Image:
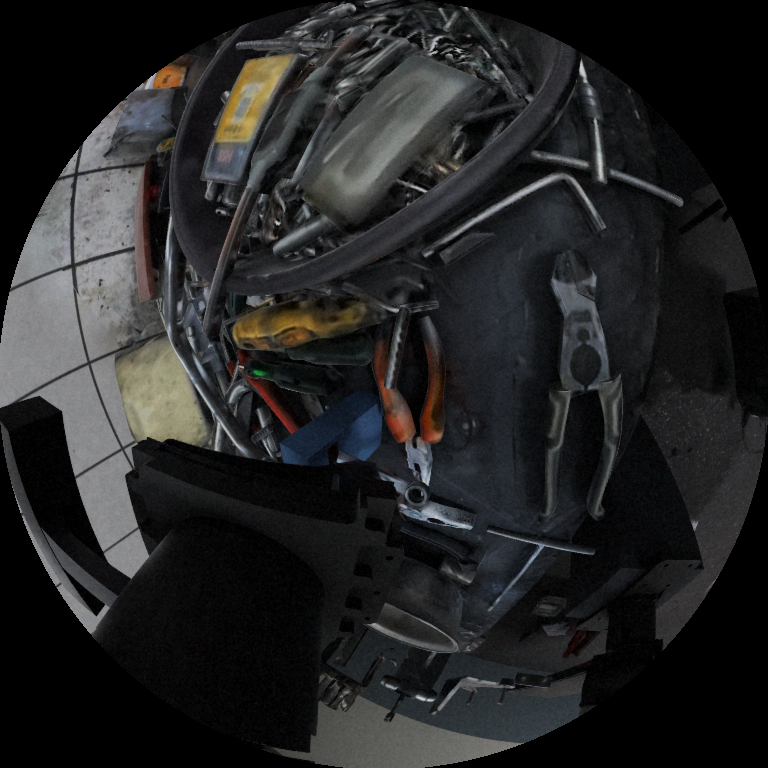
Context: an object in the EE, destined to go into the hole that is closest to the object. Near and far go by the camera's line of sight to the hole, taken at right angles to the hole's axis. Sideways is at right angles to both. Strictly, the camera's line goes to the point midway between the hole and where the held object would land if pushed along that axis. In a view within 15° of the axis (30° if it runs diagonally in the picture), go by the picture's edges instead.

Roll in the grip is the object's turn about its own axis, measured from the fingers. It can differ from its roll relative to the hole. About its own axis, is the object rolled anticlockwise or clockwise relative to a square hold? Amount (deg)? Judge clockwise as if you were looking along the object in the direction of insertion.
Unclear from this view: somewhere between 26 degrees clockwise and 9 degrees anticlockwise. A closer look or another angle would help.

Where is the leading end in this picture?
(339, 455)

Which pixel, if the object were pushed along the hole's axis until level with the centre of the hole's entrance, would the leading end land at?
(336, 454)

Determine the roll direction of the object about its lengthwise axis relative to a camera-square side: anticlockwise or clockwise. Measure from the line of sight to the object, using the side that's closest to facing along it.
Anticlockwise

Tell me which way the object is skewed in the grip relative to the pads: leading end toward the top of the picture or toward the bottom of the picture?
Up

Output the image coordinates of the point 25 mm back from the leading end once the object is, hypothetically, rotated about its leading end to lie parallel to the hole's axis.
(370, 470)

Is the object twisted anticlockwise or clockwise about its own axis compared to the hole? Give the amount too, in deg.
Can't tell exactly from this view: somewhere between 38 degrees clockwise and 3 degrees clockwise. A closer look or another angle would help.

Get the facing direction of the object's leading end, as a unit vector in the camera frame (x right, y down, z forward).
[-0.88, -0.33, 0.35]

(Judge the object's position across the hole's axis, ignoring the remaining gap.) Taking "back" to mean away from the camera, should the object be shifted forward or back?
forward

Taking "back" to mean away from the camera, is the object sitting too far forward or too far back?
too far back

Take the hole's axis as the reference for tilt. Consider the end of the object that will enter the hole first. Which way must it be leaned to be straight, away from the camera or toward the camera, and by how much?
Away from the camera, 5°

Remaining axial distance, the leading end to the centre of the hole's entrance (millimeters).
2.1 mm

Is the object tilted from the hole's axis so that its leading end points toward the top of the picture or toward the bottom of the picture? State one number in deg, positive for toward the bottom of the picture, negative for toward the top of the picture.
-1

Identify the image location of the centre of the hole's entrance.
(333, 454)

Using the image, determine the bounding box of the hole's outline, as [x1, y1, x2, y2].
[328, 442, 338, 465]

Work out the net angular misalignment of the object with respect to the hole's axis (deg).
5 degrees
